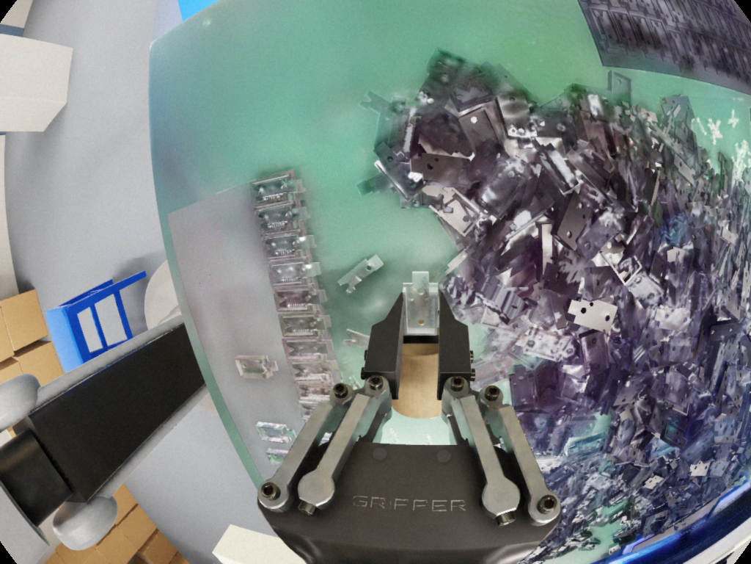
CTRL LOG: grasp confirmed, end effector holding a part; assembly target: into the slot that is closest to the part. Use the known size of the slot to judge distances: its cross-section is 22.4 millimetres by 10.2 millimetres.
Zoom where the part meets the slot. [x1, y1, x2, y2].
[370, 240, 480, 350]
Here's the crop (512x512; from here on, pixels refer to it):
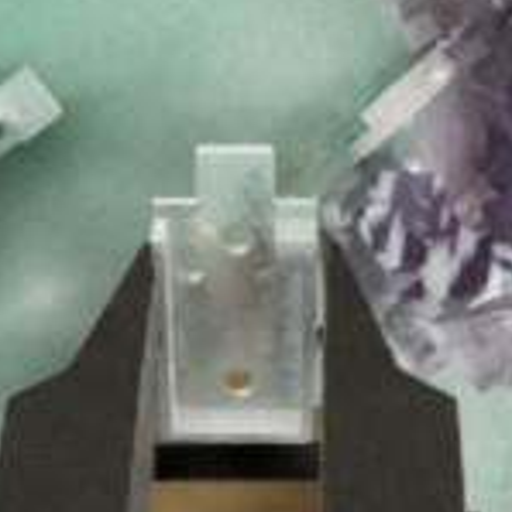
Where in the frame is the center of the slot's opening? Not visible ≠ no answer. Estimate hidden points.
[240, 461]
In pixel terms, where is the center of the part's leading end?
[237, 426]
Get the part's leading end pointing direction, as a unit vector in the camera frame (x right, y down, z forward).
[0.09, 0.86, 0.50]
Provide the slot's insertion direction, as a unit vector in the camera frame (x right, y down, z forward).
[0.07, 0.97, 0.23]
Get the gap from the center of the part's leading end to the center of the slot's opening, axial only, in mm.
4.5 mm
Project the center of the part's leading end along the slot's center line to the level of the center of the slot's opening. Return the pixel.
[238, 459]
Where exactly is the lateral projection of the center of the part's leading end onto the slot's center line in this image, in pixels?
[239, 428]
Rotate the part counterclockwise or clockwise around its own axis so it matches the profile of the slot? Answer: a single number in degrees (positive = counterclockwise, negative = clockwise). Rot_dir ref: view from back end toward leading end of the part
1
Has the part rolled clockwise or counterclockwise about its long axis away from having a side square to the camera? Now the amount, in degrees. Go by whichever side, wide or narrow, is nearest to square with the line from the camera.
clockwise, 3°
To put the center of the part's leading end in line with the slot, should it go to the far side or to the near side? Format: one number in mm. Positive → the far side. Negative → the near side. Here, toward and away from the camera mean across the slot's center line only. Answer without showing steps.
-0.7
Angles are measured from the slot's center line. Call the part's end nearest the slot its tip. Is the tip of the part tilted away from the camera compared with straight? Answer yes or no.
yes
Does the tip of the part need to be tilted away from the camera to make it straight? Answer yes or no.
no
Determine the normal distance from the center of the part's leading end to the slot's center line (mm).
0.7 mm
